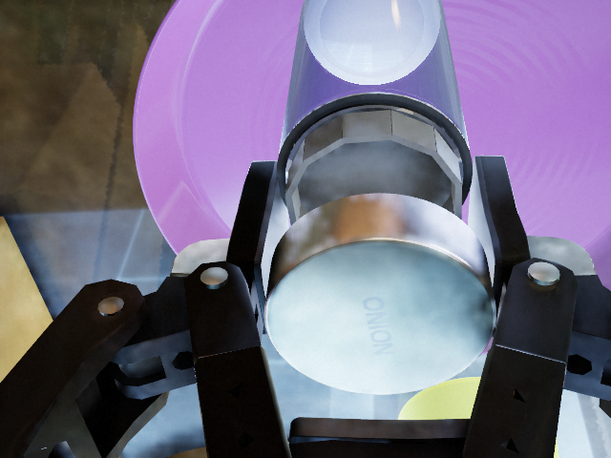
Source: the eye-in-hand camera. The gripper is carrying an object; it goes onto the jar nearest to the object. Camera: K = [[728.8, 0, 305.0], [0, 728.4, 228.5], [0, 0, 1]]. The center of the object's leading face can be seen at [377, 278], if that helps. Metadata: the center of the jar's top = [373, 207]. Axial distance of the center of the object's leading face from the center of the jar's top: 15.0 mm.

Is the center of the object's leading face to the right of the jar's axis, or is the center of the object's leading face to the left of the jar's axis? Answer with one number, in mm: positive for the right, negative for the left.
1

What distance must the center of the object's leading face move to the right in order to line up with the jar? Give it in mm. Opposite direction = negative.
-1

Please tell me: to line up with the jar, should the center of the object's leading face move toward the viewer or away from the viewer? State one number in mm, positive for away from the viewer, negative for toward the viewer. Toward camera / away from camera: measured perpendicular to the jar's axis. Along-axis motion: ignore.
-6

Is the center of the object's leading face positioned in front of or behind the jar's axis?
Behind

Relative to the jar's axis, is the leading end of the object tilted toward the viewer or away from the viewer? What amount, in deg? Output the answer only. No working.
Away, 1°

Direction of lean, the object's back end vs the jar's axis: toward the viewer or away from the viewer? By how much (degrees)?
Toward, 1°

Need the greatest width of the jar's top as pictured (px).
177 px

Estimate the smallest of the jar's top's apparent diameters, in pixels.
136 px

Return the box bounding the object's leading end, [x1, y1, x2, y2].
[270, 192, 488, 349]

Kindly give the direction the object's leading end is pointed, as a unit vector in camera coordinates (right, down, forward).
[0.06, -0.64, 0.77]

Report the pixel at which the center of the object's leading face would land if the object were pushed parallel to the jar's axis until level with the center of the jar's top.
[377, 229]
